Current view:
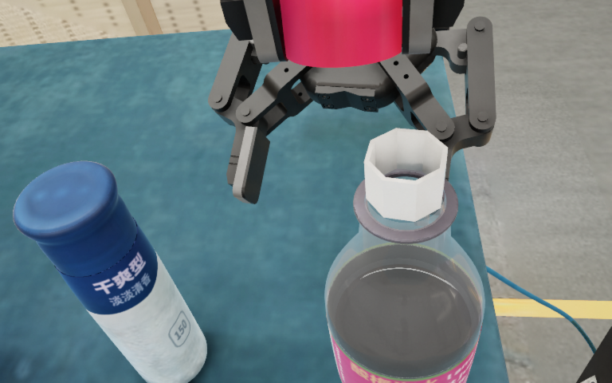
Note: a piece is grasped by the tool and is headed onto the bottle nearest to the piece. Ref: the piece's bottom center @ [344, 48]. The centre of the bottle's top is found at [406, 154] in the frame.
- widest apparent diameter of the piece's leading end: 119 px
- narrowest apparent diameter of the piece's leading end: 33 px
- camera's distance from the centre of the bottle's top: 15.0 cm
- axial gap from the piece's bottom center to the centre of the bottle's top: 33 mm
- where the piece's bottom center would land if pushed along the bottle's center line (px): [351, 147]
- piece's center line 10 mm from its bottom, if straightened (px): [341, 11]
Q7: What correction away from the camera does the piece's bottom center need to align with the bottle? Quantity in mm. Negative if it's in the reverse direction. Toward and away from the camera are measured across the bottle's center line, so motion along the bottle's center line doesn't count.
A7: -4
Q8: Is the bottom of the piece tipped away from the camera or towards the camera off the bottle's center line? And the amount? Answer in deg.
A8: towards, 15 degrees
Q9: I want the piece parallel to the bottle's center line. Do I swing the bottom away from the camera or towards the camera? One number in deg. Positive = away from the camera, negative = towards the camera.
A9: 15
